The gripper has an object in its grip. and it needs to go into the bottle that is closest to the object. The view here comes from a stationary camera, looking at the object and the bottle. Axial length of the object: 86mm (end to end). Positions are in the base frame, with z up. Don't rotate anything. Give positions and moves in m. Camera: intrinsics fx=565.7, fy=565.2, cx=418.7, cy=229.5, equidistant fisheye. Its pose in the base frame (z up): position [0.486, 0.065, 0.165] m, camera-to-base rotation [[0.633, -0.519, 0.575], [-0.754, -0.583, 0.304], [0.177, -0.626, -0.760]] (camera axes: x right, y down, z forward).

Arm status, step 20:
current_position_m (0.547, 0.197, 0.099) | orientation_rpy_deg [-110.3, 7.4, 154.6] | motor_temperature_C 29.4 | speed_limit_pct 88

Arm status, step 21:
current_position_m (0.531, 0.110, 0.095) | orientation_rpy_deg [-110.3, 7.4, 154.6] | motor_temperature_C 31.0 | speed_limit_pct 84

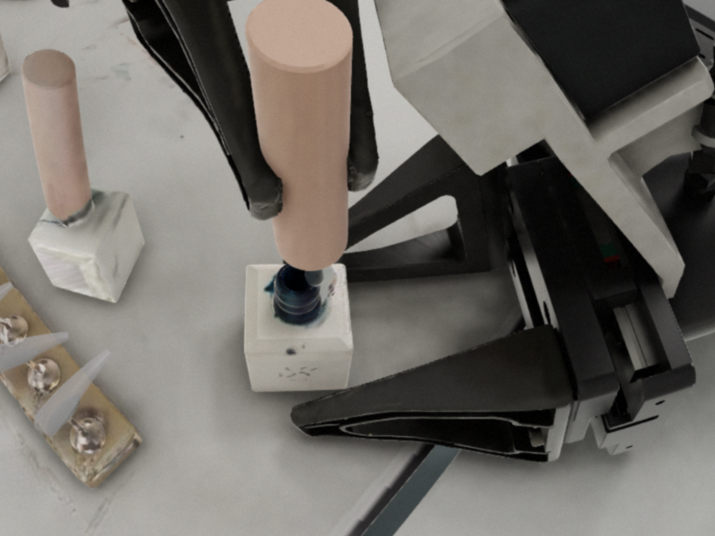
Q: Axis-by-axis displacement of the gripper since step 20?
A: (-0.016, -0.087, -0.004)
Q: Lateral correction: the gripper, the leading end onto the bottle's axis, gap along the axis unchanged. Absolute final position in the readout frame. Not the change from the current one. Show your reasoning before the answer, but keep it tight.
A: Now at (0.531, 0.110, 0.095)
Move by (-0.001, 0.005, 0.000)
x: 0.531 - 0.001 = 0.530
y: 0.110 + 0.005 = 0.115
z: 0.095 + 0.000 = 0.095
=> (0.530, 0.115, 0.095)
